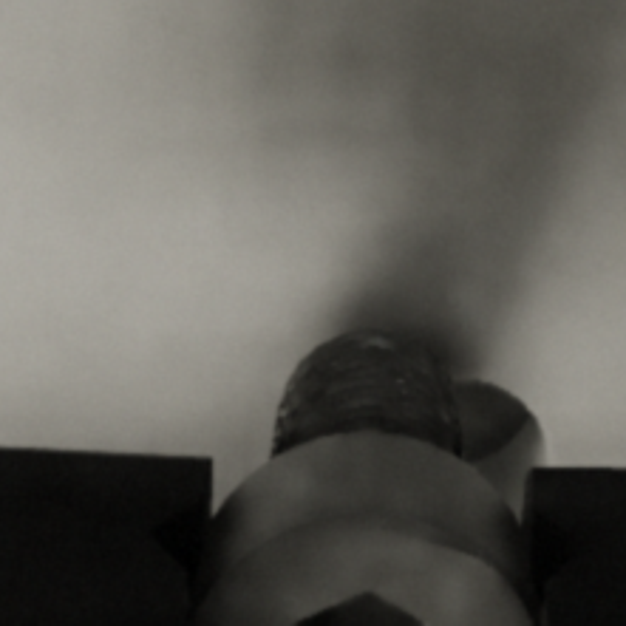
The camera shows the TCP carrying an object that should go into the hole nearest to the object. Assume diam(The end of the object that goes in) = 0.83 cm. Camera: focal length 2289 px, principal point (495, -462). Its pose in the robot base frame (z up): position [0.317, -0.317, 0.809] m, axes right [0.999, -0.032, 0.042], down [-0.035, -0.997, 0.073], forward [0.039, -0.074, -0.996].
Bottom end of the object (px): (368, 417)
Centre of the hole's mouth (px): (459, 468)
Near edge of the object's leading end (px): (367, 324)
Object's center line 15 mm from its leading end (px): (364, 549)
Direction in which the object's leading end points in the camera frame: [-0.04, 0.04, 1.00]
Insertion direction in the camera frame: [-0.04, -0.07, 1.00]
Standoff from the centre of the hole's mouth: 3.0 mm
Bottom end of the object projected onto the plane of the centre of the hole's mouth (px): (369, 388)
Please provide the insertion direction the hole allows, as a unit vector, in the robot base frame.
[0.00, 0.00, -1.00]
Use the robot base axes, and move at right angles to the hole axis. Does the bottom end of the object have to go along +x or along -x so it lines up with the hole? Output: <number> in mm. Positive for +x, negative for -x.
4.1
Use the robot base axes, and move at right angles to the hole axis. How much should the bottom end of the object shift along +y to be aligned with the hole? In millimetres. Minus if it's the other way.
-4.1
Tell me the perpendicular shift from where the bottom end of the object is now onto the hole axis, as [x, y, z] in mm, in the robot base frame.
[4.1, -4.1, 0.0]
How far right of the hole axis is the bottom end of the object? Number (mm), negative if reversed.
-4.1
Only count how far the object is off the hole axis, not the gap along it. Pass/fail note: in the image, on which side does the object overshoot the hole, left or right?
Left
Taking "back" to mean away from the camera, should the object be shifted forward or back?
back
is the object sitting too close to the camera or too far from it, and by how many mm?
too close to the camera, 4.0 mm
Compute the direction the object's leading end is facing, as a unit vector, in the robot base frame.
[-0.01, -0.11, -0.99]
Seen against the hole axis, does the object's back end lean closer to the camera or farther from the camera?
Closer
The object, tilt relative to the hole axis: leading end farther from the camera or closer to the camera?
Farther
